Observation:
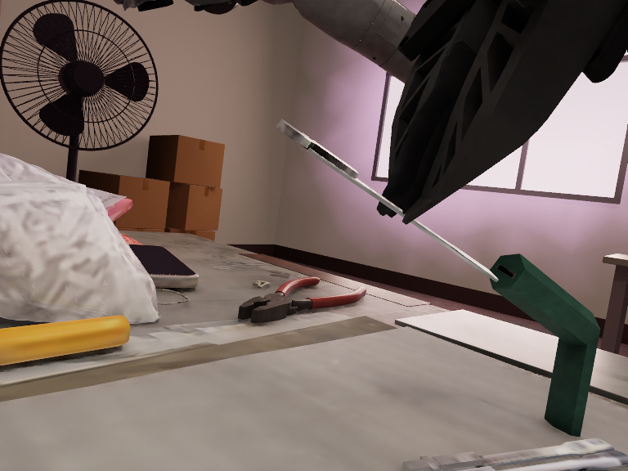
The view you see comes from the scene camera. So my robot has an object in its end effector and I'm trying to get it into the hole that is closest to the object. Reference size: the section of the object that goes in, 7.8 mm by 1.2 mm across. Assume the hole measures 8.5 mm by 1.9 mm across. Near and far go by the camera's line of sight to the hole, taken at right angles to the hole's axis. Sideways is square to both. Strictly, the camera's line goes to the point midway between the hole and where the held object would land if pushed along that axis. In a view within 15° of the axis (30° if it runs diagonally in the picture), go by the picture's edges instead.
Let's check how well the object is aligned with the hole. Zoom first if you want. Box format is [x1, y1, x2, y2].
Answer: [420, 210, 520, 310]
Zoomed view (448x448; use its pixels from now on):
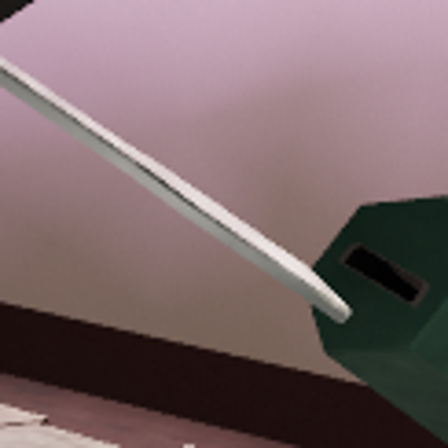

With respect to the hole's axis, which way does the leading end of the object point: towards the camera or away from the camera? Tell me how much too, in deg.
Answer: towards, 3°

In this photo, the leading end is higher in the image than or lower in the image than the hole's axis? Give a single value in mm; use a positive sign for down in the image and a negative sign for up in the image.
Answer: 4

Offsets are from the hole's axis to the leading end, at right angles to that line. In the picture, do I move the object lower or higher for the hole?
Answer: Move it higher in the picture.

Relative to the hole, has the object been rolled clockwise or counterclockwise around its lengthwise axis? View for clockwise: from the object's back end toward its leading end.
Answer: clockwise

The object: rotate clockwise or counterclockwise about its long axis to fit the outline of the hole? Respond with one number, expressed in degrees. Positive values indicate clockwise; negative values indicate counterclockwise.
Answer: -10

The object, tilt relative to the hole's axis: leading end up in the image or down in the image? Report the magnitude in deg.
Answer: up, 2°

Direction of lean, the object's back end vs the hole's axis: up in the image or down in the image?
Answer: down

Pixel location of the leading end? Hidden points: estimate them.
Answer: (333, 301)

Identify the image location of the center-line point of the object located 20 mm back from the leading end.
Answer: (161, 181)

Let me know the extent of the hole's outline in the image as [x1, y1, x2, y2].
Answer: [344, 248, 422, 303]

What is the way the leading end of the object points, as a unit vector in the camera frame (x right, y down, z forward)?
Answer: [0.80, 0.49, 0.34]

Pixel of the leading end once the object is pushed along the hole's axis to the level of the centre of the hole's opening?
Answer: (356, 319)

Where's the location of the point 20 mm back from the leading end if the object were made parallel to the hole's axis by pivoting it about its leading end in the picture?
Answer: (173, 180)
